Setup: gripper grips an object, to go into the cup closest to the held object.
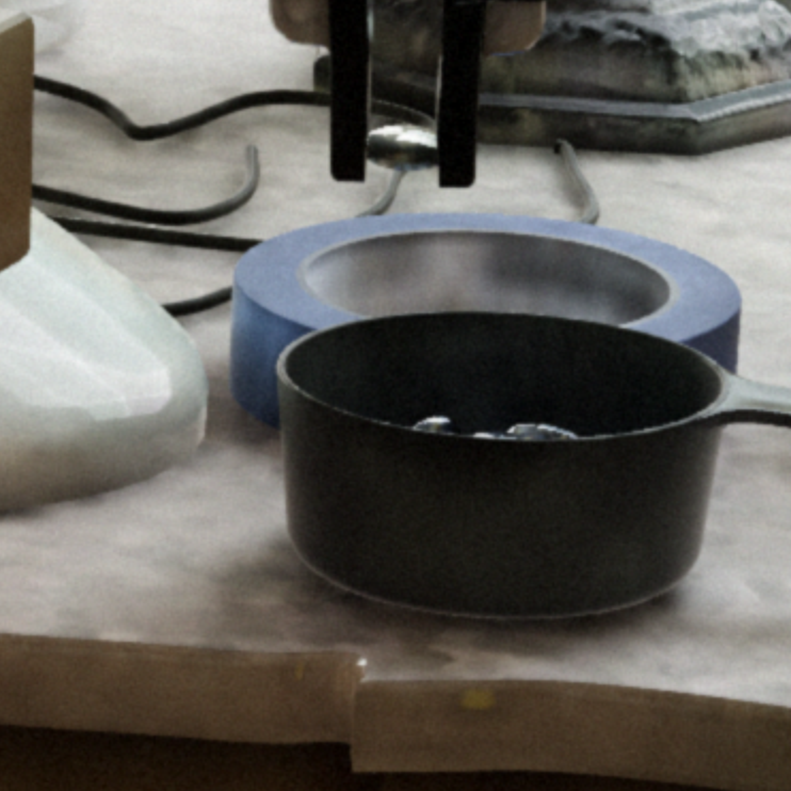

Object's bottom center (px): (405, 167)
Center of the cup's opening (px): (504, 374)
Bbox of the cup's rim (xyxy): [286, 313, 721, 438]
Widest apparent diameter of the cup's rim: 435 px
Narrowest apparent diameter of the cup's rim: 124 px
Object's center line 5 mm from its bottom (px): (406, 142)
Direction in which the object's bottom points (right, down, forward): [-0.07, 0.95, 0.32]
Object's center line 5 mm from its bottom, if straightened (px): (406, 142)
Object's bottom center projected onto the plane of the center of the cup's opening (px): (395, 354)
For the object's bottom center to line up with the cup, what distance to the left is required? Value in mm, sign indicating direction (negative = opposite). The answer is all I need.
-21.0
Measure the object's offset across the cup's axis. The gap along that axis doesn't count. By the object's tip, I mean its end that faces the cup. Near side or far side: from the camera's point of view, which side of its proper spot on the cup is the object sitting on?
Far side
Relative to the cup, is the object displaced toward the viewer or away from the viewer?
Away from the viewer
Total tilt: 1 degree
